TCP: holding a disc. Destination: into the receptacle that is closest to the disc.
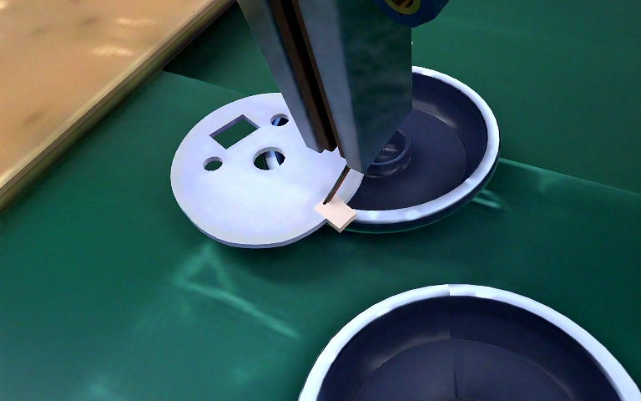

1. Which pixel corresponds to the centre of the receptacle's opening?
(378, 132)
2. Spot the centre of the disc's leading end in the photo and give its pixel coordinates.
(275, 165)
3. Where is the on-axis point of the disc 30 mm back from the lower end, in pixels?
(256, 75)
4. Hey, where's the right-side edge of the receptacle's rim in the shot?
(483, 118)
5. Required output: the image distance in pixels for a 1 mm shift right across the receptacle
3.5
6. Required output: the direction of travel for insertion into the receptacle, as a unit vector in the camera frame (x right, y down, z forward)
[0.10, 0.67, 0.73]
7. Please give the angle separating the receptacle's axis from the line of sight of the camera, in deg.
49°
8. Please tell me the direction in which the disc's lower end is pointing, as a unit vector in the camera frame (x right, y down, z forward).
[0.09, 0.65, 0.75]
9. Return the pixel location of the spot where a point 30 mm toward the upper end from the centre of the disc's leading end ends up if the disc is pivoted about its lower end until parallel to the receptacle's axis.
(255, 73)
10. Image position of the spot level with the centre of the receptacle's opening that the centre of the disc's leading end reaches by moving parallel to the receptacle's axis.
(276, 169)
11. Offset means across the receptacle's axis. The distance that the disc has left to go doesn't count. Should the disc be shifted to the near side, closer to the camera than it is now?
No
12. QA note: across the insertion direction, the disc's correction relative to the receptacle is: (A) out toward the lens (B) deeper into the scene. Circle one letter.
B
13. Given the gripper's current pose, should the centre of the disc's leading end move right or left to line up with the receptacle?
right
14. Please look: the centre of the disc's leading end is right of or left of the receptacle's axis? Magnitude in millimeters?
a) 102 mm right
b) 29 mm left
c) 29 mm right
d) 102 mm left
b
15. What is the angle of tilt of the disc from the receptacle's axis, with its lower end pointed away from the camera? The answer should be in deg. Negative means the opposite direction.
+1
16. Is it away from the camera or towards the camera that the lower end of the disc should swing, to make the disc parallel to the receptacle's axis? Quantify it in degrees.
towards, 1°
